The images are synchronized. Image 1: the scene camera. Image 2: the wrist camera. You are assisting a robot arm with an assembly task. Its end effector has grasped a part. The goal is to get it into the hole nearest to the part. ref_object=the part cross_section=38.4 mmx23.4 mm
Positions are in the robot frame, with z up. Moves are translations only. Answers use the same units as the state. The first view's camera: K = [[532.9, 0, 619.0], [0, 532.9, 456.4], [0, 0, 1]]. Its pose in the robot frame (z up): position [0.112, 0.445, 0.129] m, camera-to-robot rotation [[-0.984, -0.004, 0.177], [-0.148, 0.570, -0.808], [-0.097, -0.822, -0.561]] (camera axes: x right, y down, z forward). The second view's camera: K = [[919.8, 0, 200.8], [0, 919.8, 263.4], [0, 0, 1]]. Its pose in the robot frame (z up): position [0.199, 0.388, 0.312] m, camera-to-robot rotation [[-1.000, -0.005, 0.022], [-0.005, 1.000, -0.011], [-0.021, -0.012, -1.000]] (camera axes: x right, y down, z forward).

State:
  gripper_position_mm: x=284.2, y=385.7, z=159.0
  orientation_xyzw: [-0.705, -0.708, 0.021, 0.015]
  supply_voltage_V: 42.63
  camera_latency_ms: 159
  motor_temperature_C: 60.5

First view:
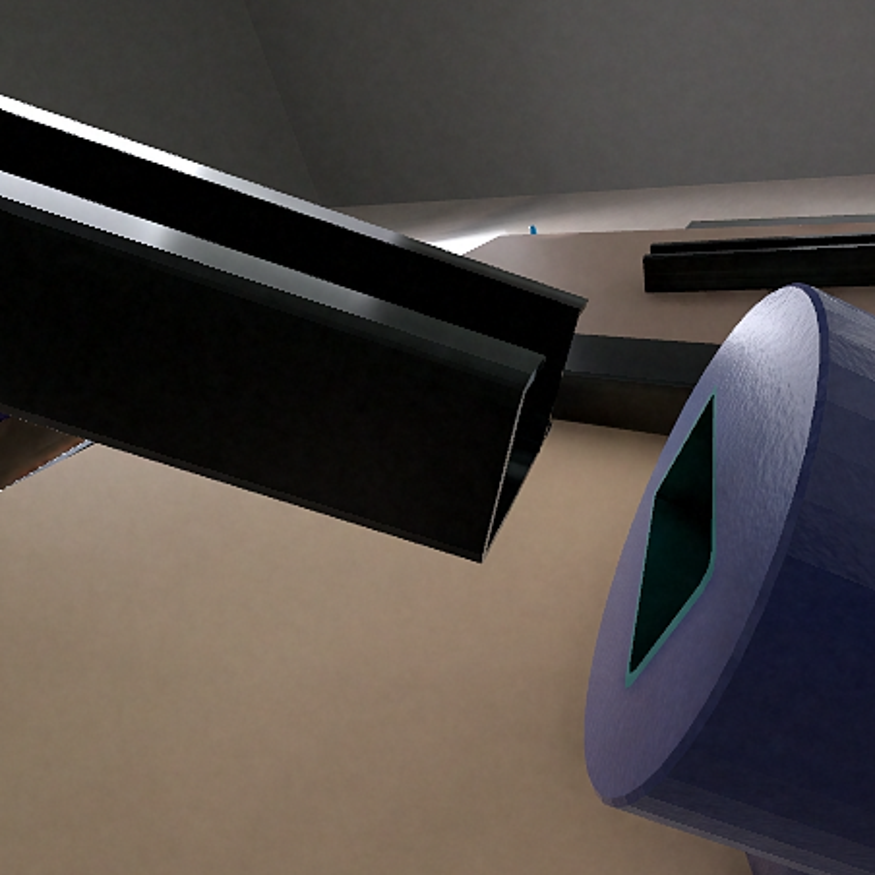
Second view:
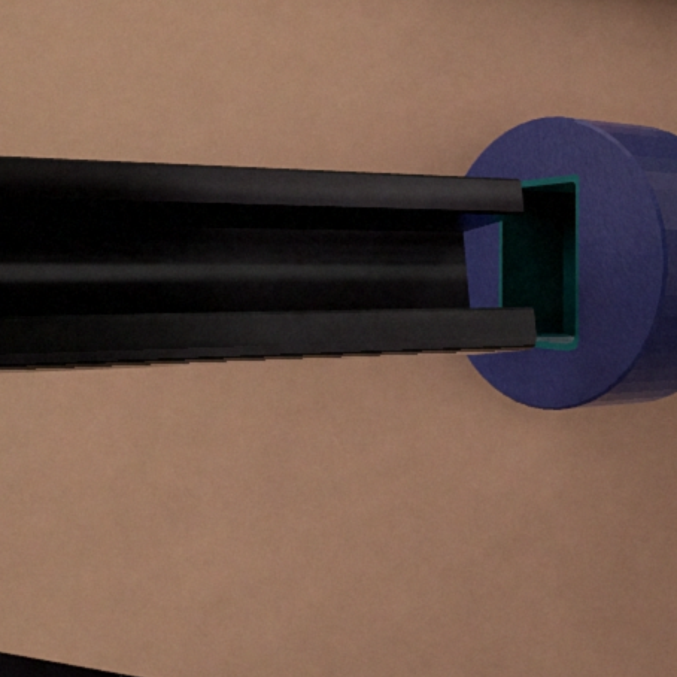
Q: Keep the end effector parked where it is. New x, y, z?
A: x=284.2, y=385.7, z=159.0
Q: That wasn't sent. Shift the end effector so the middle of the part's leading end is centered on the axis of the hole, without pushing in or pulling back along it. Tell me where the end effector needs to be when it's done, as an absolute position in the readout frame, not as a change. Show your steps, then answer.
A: Now at x=284.2, y=385.7, z=159.0
Move by x=4.6, y=-1.9, z=-9.2
x: 284.2 + 4.6 = 288.8
y: 385.7 - 1.9 = 383.8
z: 159.0 - 9.2 = 149.8
Final answer: x=288.8, y=383.8, z=149.8
